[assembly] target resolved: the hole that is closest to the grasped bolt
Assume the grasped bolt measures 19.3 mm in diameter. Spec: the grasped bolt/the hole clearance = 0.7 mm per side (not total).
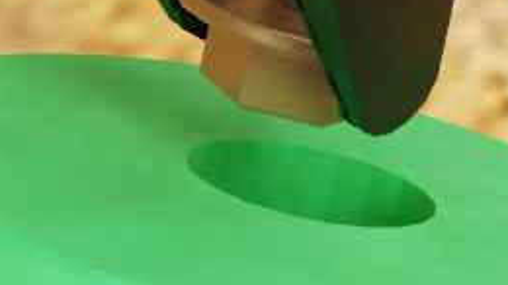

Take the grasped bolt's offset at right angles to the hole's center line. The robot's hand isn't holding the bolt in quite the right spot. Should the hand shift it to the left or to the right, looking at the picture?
It should shift it to the right.

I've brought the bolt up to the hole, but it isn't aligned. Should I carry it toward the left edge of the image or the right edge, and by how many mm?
The right edge, 3.8 mm

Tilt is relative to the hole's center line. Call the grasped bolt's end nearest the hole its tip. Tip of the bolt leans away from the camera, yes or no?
Yes

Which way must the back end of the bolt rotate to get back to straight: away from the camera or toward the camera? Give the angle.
Away from the camera, 3°

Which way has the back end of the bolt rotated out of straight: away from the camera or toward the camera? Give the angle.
Toward the camera, 3°

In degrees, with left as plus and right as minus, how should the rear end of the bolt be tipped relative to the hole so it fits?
+2°

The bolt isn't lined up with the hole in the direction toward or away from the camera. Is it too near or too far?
Too near

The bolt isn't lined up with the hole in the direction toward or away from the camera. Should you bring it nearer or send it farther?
Farther
